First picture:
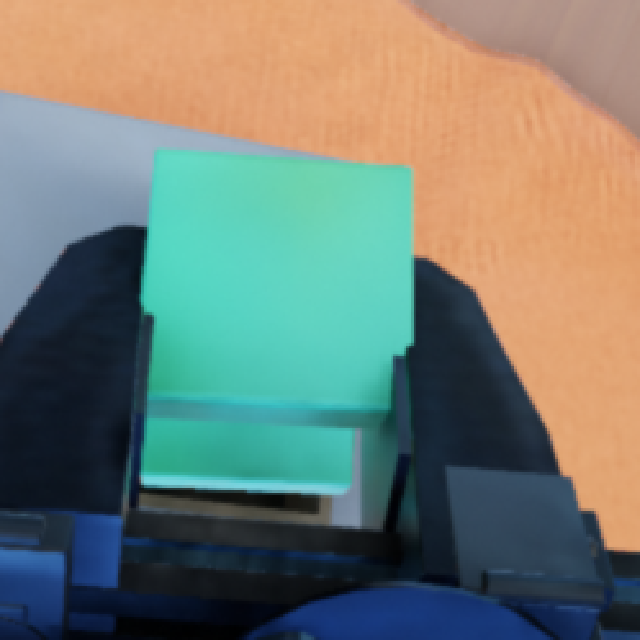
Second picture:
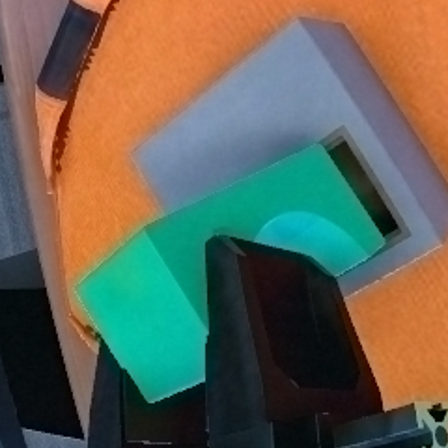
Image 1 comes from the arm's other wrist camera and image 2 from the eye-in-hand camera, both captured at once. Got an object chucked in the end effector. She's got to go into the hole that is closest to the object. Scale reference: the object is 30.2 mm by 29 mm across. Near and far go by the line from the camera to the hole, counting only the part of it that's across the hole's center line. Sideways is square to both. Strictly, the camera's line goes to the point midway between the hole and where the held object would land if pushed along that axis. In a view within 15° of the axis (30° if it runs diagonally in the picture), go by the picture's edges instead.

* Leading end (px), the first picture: (248,393)
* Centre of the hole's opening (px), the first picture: (234,407)
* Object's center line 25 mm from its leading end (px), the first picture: (259,353)
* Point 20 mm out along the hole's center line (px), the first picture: (270,378)
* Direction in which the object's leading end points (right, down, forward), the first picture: [-0.11, 0.43, 0.89]
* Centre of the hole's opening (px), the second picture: (325,213)
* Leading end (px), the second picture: (312,219)
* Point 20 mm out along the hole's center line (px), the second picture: (296,230)
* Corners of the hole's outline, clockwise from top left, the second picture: (254,194), (341,134), (402,232), (309,285)
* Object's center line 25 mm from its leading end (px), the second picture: (254,257)
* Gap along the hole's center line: 8.8 mm
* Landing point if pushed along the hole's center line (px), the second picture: (324,212)
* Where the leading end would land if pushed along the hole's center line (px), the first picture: (233,405)
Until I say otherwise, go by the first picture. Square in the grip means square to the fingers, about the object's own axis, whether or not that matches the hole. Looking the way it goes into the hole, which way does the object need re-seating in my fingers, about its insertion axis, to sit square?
Clockwise
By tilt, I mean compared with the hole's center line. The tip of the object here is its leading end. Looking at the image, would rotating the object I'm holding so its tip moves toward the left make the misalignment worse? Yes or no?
No
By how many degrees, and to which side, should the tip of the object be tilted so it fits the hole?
12.8° to the left
